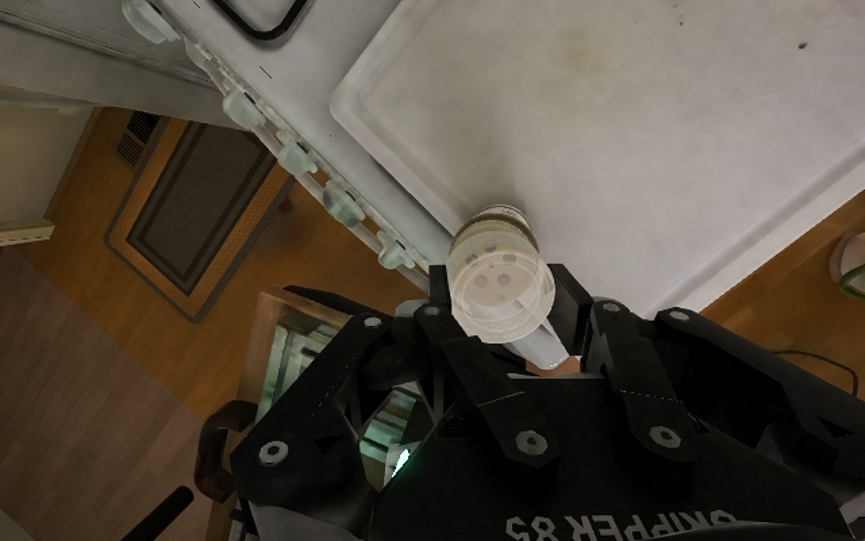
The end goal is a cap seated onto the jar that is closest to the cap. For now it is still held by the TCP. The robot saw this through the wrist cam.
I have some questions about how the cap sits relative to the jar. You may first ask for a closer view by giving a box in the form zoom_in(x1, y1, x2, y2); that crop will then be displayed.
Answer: zoom_in(440, 180, 610, 350)
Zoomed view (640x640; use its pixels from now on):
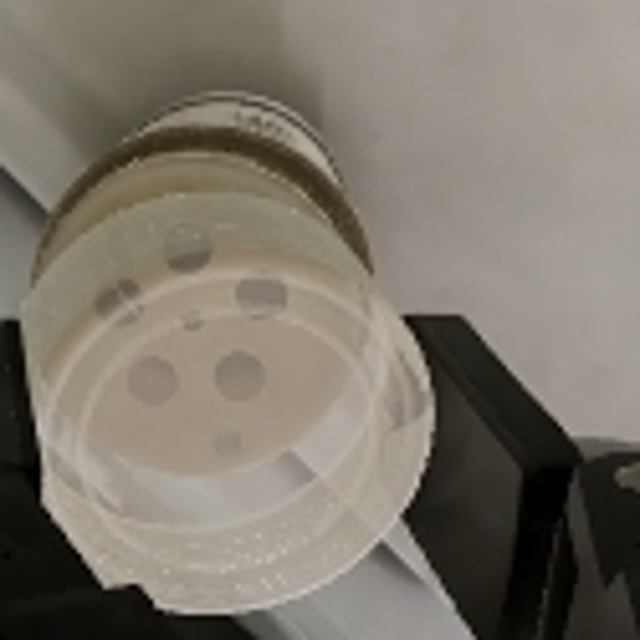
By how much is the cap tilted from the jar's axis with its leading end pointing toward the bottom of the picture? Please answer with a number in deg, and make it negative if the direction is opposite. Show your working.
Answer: Leading end at [197, 370]
10 mm back along its center line: [213, 410]
If it were straight, that would be at [193, 392]
The difference has a component of 18.4 px toward the bottom of the picture
At about 8.84 px/mm, that's 18.4 / 8.84 = 2.1 mm
Its rear end leans asin(2.1 / 10) = 12° that way, so its leading end points toward the top of the picture
Answer: -12
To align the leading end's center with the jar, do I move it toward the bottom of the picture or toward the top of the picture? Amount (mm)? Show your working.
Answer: Leading end at [197, 370], jar at [191, 322]
Gap along the axis ≈ 7.4 mm
Pushed straight on, it lands at [199, 356]
Its miss has a component of 34.0 px toward the bottom of the picture
Scale that way ≈ 8.12 px/mm
Offset = 34.0 / 8.12 = 4.2 mm
Answer: 4.2 mm up
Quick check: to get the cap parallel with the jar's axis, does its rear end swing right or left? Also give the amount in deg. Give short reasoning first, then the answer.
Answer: Leading end at [197, 370]
10 mm back along its center line: [213, 410]
If it were straight, that would be at [193, 392]
The difference has a component of 21.0 px right
At about 9.32 px/mm, that's 21.0 / 9.32 = 2.3 mm
Its rear end leans asin(2.3 / 10) = 13° that way, so its leading end points left
Answer: 13° left
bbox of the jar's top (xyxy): [30, 157, 359, 477]
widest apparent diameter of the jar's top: 336 px
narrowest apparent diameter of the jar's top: 318 px
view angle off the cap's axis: 28°
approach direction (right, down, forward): [0.19, -0.22, 0.96]
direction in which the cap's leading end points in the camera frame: [-0.04, -0.42, 0.91]
